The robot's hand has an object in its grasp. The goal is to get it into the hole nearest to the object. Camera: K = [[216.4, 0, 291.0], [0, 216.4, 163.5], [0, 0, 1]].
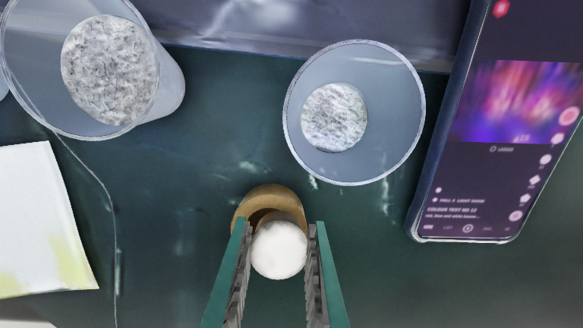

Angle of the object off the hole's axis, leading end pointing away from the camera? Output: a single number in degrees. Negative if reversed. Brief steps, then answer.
Leading end at x=279, y=233
20 mm back along its center line: x=279, y=249
If it were straight, that would be at x=278, y=252
The difference has a component of 2.9 px toward the camera
At about 1.84 px/mm, that's 2.9 / 1.84 = 1.6 mm
Its tail end leans asin(1.6 / 20) = 5° that way, so its leading end points away from the camera
Answer: 5
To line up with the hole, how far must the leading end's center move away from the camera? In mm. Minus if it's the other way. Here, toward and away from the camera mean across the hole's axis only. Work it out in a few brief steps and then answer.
Leading end at x=279, y=233, hole at x=268, y=231
Gap along the axis ≈ 3.2 mm
Pushed straight in, it lands at x=279, y=230
Its miss has a component of 1.2 px toward the camera
Scale that way ≈ 1.54 px/mm
Offset = 1.2 / 1.54 = 0.8 mm
Answer: 0.8
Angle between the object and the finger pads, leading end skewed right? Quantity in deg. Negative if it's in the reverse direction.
0
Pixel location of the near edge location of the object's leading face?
x=281, y=210
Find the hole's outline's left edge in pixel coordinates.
x=244, y=229
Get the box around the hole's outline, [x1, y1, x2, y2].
[244, 207, 293, 253]
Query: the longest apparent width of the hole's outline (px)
49
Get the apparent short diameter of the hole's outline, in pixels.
45
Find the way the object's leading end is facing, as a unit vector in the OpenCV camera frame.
[-0.05, -0.09, 0.99]
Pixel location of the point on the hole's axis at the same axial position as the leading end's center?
x=268, y=233
